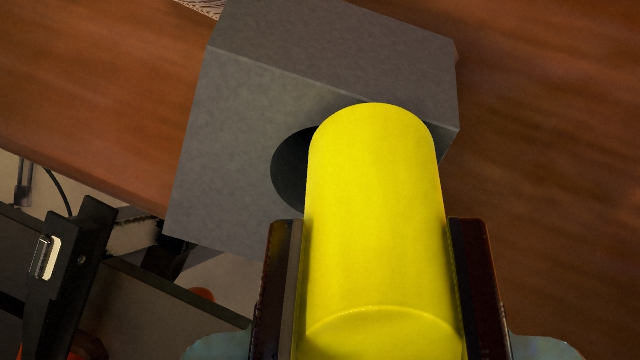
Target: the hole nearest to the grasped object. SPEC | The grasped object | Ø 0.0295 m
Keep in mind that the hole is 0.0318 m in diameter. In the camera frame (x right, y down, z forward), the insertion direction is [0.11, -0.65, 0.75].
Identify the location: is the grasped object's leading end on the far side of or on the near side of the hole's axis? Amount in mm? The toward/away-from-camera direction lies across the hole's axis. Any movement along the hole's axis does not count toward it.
Near side, 11.3 mm

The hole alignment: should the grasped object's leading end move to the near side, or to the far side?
Far side

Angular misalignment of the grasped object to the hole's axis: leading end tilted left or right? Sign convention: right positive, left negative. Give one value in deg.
-4.4

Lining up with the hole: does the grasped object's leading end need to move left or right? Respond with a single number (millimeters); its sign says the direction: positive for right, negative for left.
-8.7

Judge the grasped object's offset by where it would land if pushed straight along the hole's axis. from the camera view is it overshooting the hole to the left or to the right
to the right

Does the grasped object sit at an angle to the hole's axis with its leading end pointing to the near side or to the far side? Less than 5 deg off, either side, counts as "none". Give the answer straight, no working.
none

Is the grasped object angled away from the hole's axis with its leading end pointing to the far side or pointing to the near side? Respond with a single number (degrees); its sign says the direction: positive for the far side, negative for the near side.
1.4

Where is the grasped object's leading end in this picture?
(371, 154)

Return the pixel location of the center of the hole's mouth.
(332, 176)

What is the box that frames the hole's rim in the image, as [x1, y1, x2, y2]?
[269, 125, 395, 221]

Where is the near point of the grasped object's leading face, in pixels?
(378, 101)

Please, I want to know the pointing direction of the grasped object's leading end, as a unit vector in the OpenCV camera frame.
[0.03, -0.64, 0.77]

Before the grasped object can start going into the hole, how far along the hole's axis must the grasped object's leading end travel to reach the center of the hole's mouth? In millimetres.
3.6 mm

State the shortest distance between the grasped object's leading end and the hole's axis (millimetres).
14.3 mm
